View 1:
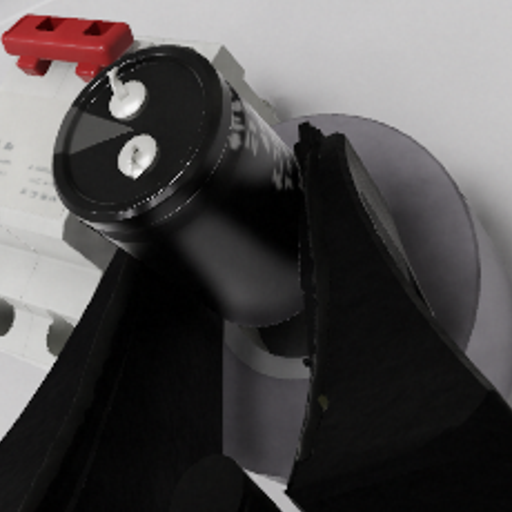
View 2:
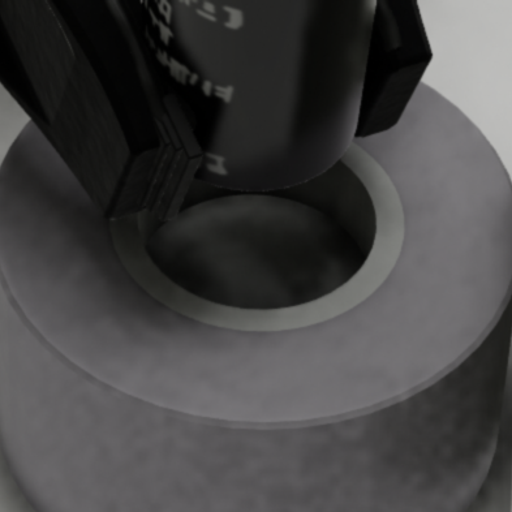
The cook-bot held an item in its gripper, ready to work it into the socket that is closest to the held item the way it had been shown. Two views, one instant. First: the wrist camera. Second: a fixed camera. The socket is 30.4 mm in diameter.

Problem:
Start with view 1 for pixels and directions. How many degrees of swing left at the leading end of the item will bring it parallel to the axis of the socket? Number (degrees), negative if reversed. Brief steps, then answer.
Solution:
Leading end at (270, 247)
30 mm back along its center line: (182, 170)
If it were straight, that would be at (188, 176)
The difference has a component of 7.2 px left
At about 6.06 px/mm, that's 7.2 / 6.06 = 1.2 mm
Its back end leans asin(1.2 / 30) = 2° that way, so its leading end points right
So: 2
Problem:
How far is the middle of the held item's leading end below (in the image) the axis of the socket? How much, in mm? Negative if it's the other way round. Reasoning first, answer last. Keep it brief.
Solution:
Leading end at (270, 247), socket at (300, 273)
Gap along the axis ≈ 18.2 mm
Pushed straight in, it lands at (308, 281)
Its miss has a component of 9.1 px down in the image
Scale that way ≈ 5.25 px/mm
Offset = 9.1 / 5.25 = 1.7 mm
So: 1.7
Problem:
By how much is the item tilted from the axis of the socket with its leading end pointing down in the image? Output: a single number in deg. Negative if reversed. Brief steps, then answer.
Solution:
Leading end at (270, 247)
30 mm back along its center line: (182, 170)
If it were straight, that would be at (188, 176)
The difference has a component of 7.8 px up in the image
At about 6.19 px/mm, that's 7.8 / 6.19 = 1.3 mm
Its back end leans asin(1.3 / 30) = 2° that way, so its leading end points down in the image
So: 2
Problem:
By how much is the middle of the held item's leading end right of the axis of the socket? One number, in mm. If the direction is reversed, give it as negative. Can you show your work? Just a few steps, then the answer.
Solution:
Leading end at (270, 247), socket at (300, 273)
Gap along the axis ≈ 18.2 mm
Pushed straight in, it lands at (308, 281)
Its miss has a component of 8.3 px right
Scale that way ≈ 4.96 px/mm
Offset = 8.3 / 4.96 = 1.7 mm
So: 1.7
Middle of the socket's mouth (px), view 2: (257, 219)
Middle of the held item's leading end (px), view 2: (245, 112)
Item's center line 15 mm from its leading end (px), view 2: (255, 29)
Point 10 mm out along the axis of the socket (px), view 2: (260, 165)
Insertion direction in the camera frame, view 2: [-0.08, 0.64, 0.77]
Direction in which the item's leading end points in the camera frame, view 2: [-0.13, 0.61, 0.78]
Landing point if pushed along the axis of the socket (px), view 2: (240, 212)
